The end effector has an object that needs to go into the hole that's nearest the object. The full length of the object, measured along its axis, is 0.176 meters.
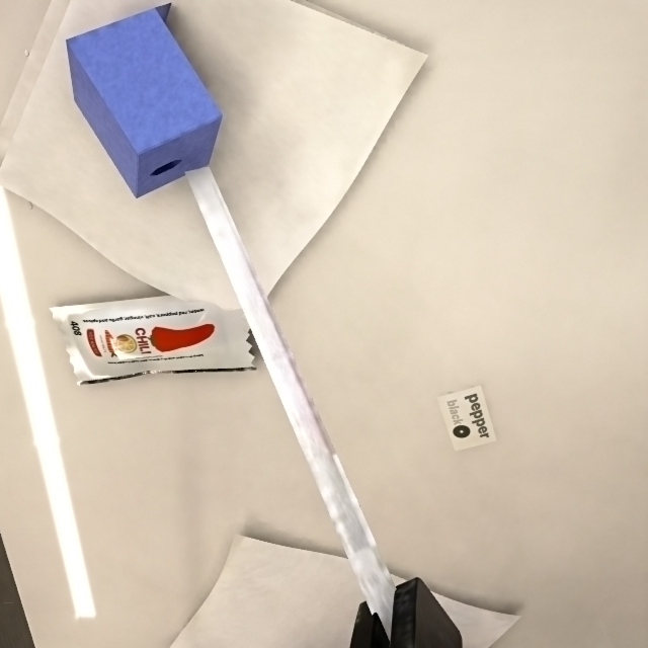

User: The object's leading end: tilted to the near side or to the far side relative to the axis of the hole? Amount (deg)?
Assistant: far side, 20°
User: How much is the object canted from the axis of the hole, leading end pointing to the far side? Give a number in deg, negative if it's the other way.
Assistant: 20
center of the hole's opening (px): (166, 167)
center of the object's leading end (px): (196, 169)
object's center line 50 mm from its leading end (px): (250, 291)
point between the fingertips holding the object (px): (408, 618)
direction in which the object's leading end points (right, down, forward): [-0.40, -0.84, 0.36]
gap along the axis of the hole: 5.8 mm
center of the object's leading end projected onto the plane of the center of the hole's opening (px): (187, 154)
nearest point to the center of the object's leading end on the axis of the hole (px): (175, 182)
